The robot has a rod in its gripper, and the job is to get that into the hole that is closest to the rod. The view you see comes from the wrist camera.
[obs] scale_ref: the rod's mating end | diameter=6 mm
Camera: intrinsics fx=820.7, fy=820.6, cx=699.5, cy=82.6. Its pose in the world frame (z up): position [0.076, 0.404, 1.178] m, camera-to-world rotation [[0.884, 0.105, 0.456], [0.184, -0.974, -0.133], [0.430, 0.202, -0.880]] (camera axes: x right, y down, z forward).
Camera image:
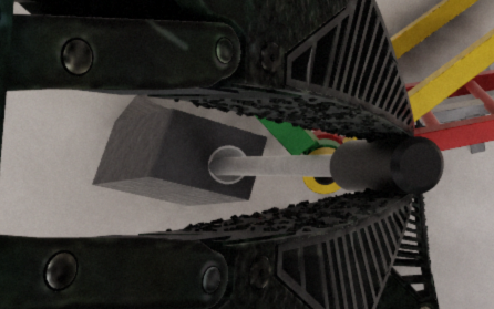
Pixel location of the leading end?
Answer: (214,166)

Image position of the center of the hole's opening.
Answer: (228,164)

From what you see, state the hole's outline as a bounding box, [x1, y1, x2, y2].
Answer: [210, 148, 245, 181]

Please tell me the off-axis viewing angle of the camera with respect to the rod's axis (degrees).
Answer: 16 degrees

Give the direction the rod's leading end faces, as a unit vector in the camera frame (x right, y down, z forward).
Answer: [-0.73, 0.07, 0.68]

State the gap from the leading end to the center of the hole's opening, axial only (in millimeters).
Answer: 0.9 mm

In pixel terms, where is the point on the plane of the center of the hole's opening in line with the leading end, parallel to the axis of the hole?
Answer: (212,166)

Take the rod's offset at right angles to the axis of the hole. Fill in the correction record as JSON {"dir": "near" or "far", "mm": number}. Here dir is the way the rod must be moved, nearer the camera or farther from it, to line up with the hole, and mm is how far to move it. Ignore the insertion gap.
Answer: {"dir": "far", "mm": 5.3}

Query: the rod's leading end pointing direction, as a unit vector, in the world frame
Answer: [-0.32, -0.29, -0.90]

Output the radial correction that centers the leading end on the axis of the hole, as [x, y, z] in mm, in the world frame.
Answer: [4.6, 0.1, -2.7]

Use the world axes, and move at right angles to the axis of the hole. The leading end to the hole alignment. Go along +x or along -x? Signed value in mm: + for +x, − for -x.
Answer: 4.6

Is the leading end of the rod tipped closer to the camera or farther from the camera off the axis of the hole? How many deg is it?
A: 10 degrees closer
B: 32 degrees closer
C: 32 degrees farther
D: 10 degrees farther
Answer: D

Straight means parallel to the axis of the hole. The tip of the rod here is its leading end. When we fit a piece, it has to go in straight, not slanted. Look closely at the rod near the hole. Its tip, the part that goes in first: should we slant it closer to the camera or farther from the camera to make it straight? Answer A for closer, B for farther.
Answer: A
